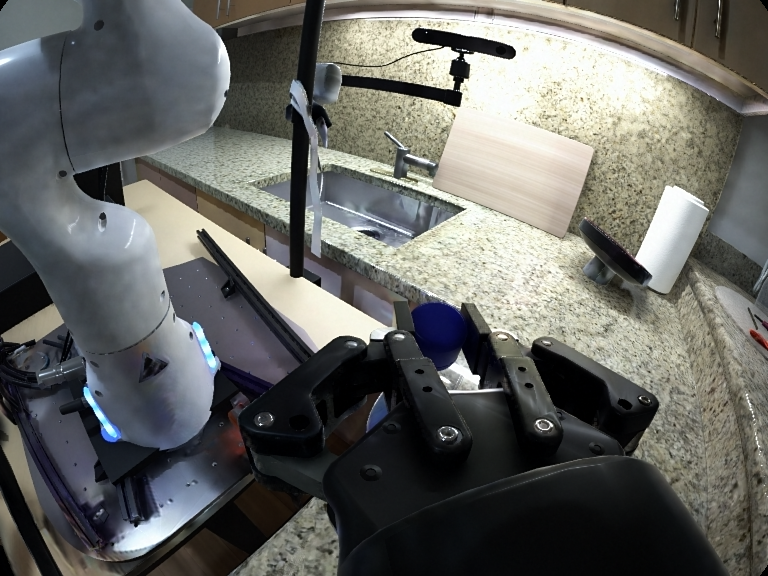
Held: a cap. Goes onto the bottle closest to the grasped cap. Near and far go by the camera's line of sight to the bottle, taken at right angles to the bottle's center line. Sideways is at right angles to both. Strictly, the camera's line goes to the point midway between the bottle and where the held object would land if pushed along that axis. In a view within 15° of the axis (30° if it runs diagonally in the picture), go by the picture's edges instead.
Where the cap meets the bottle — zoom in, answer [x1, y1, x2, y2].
[350, 280, 480, 410]
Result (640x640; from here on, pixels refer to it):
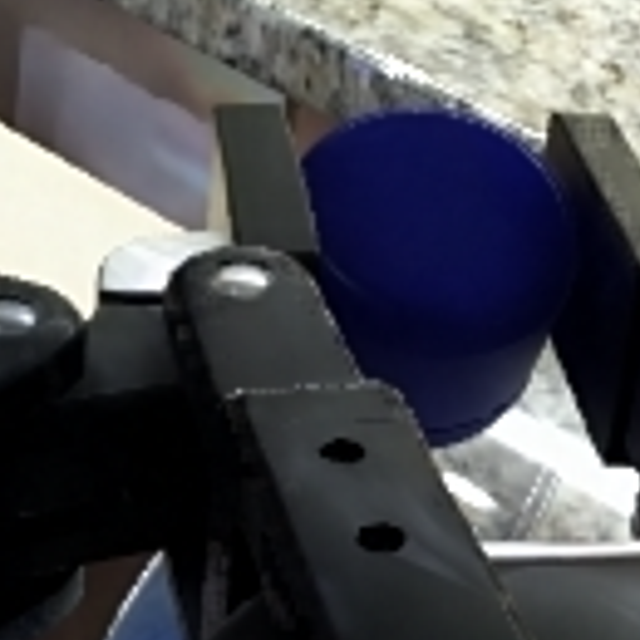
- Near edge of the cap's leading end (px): (359, 443)
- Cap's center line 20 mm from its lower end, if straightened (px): (444, 193)
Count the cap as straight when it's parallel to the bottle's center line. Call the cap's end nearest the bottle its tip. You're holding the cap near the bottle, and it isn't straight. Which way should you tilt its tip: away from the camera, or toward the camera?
toward
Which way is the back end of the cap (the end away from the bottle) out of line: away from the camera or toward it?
Toward it
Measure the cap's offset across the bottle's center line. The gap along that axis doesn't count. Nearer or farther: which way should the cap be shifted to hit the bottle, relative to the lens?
Nearer
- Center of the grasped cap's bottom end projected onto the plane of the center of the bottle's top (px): (374, 413)
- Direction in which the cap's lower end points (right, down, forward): [-0.04, 0.69, 0.73]
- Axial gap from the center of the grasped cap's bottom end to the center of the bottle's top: 14 mm
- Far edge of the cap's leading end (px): (438, 229)
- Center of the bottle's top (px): (453, 450)
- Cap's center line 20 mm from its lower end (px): (433, 220)
